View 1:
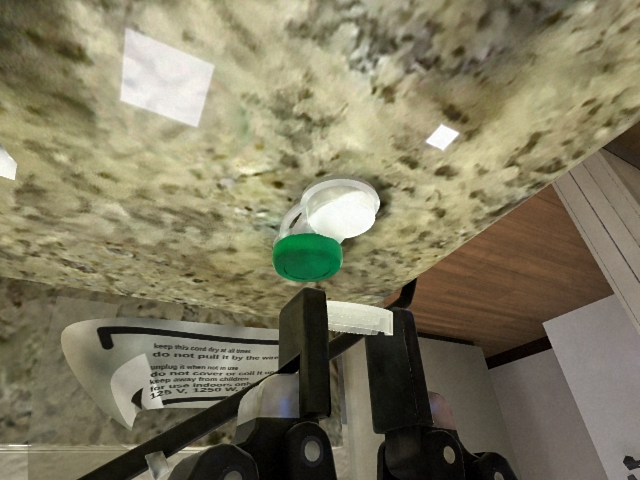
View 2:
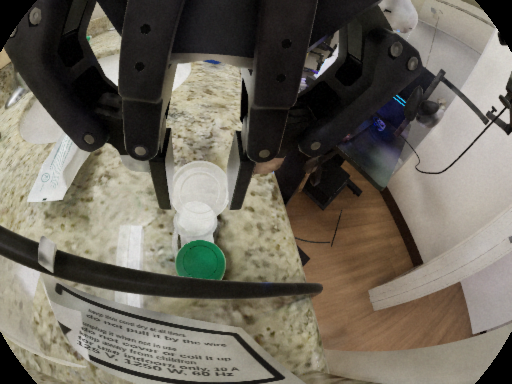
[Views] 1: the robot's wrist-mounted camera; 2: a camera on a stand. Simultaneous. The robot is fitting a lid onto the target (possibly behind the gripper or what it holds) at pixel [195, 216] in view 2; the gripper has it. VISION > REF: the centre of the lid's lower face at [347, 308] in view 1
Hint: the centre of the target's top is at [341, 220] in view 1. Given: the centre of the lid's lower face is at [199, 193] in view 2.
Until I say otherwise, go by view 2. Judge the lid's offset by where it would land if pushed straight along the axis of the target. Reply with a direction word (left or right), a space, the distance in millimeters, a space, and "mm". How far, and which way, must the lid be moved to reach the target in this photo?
left 2.5 mm
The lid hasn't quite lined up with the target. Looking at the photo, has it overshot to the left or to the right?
It has overshot to the right.
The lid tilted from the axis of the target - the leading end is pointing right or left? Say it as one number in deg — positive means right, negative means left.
0
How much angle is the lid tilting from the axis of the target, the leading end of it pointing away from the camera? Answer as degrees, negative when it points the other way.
+21
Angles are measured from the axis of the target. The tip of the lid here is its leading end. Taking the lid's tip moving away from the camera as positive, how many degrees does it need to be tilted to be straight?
-21°
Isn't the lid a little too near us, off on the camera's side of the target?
Yes
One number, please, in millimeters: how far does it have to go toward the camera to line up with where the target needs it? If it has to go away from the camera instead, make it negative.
-5.0 mm
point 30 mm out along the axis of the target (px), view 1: [348, 289]
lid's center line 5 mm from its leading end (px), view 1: [346, 322]
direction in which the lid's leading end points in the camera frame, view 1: [0.13, -0.95, 0.29]
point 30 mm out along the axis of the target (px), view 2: [195, 190]
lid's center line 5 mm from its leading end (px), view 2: [200, 190]
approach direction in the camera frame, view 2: [-0.25, 0.59, 0.77]
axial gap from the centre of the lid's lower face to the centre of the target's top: 0.0345 m
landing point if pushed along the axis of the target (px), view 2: [199, 222]
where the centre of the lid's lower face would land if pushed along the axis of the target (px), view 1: [340, 229]
